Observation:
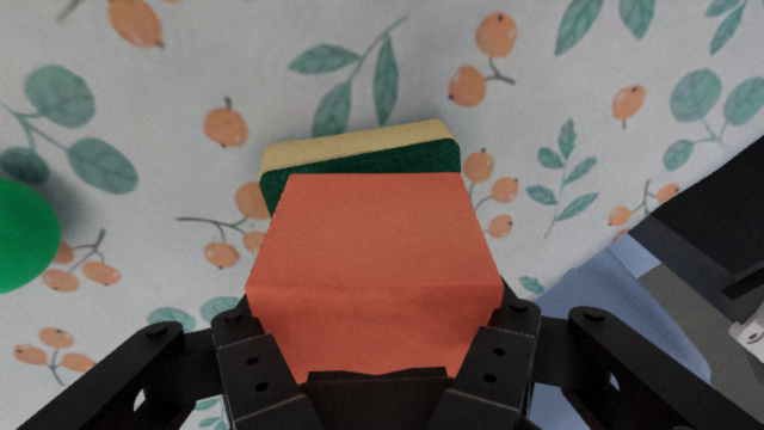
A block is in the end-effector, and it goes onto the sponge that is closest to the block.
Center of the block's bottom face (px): (376, 238)
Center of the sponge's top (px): (369, 213)
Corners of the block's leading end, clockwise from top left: (289, 172), (462, 170), (447, 291), (307, 294)
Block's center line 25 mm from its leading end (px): (377, 275)
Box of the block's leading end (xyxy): [289, 170, 462, 294]
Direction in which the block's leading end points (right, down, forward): [-0.03, -0.54, 0.84]
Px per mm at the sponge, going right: 1.8
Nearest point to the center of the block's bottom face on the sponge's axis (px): (377, 253)
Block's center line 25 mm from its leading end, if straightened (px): (384, 274)
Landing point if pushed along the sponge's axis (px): (369, 200)

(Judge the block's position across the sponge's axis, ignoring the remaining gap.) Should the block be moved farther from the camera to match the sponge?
Yes

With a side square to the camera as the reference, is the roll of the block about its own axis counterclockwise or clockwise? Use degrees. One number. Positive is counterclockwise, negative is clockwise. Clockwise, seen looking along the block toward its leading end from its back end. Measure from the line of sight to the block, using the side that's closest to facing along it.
-1

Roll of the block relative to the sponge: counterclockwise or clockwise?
Clockwise

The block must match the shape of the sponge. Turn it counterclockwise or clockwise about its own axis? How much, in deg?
Counterclockwise, 8 deg
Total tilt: 6 deg
